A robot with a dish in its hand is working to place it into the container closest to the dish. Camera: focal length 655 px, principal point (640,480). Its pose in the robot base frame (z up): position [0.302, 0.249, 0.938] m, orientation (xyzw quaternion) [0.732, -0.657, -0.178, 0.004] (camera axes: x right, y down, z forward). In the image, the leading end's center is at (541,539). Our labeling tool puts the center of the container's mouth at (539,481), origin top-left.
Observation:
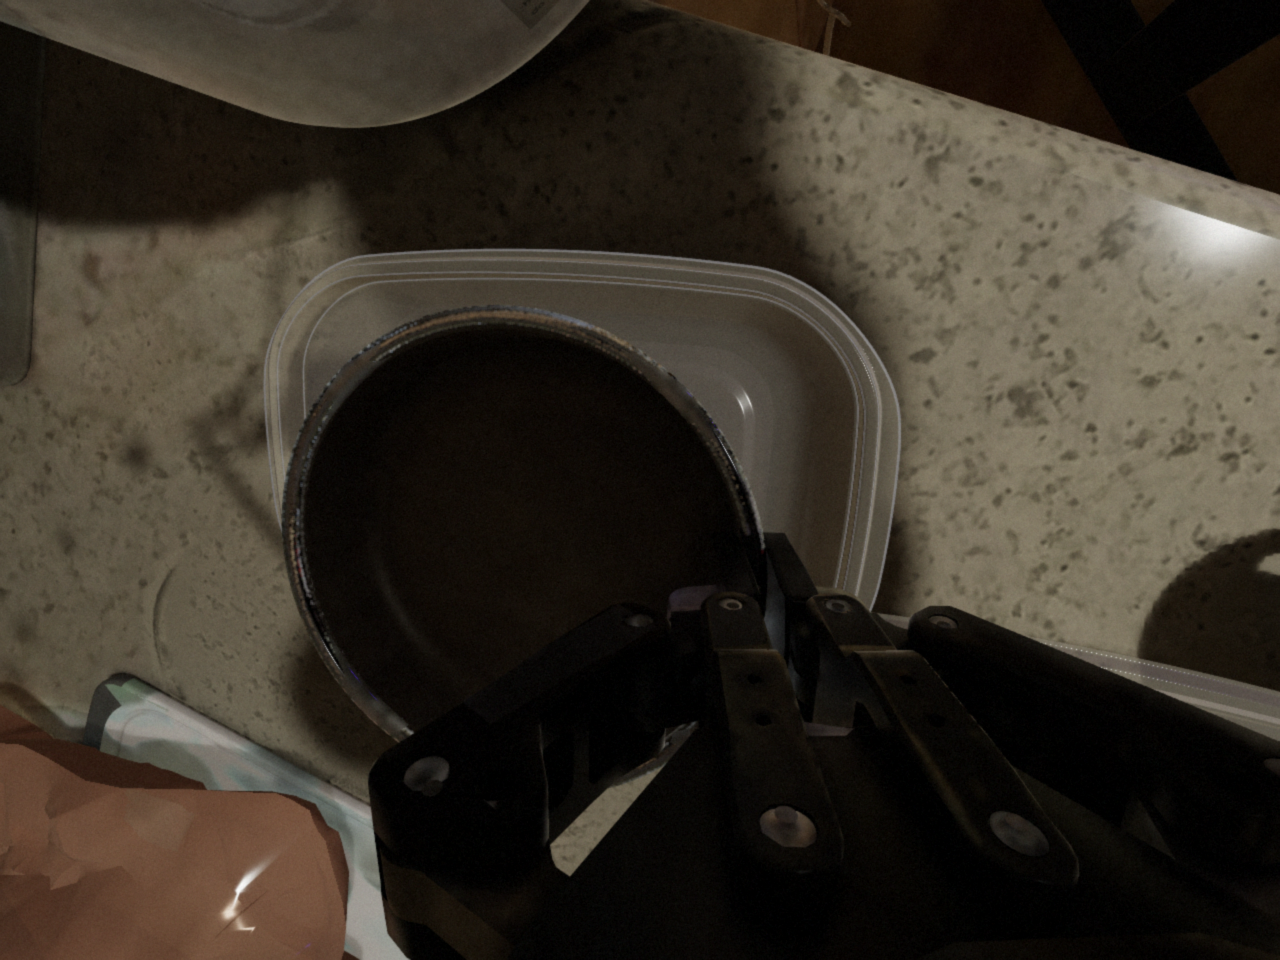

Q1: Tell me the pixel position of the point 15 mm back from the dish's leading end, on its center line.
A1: (522,556)
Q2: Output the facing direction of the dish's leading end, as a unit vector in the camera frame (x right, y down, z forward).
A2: [0.21, -0.23, 0.95]
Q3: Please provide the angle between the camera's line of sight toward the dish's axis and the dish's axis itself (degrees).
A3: 28
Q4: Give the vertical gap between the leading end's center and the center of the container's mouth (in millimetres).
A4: 43.7
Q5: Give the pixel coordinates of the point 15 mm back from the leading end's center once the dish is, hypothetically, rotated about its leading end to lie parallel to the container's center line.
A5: (520,556)
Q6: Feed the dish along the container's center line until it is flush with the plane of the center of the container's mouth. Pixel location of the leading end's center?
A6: (589,499)
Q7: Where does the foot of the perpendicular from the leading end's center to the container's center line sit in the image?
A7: (481,516)
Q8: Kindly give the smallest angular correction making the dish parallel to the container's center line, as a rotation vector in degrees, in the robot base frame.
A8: [-3, -1, 0]
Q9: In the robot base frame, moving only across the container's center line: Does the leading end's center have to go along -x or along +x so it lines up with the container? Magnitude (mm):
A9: 4.2 mm +x
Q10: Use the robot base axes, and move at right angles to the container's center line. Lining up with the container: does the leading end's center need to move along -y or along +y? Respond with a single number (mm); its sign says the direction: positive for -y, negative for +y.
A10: -19.7
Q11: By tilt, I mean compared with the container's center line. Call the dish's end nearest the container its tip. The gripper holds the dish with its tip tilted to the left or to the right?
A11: The tip is tilted to the left.
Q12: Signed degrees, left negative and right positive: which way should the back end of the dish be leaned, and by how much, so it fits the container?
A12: -3°
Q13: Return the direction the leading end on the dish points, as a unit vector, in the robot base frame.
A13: [-0.02, 0.04, -1.00]
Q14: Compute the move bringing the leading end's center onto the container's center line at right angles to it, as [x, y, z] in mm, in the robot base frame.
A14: [4.2, 19.7, 0.0]
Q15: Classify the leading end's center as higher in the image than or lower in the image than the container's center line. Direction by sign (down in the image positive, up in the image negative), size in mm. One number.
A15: 5.7
